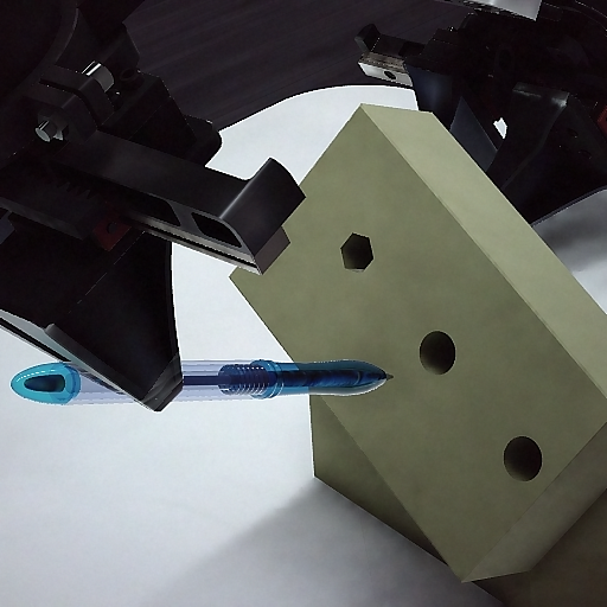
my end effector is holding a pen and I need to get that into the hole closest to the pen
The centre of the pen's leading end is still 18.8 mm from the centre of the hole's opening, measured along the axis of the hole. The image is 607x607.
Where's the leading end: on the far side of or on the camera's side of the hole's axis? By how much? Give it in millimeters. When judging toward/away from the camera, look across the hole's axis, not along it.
2.4 mm to the far side
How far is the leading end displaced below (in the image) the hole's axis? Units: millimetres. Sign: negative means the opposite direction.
6.4
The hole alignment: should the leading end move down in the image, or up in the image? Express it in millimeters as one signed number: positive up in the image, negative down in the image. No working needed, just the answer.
6.4
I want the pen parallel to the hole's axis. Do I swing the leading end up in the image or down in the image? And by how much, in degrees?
1° up
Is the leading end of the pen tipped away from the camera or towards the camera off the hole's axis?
Towards
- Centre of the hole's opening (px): (437, 353)
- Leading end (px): (393, 376)
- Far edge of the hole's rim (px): (419, 353)
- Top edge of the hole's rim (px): (436, 331)
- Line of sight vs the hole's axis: 35°
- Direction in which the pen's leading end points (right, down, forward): [0.66, 0.01, 0.75]
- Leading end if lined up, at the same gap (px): (399, 354)
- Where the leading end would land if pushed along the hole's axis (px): (431, 375)
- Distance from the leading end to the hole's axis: 6.8 mm
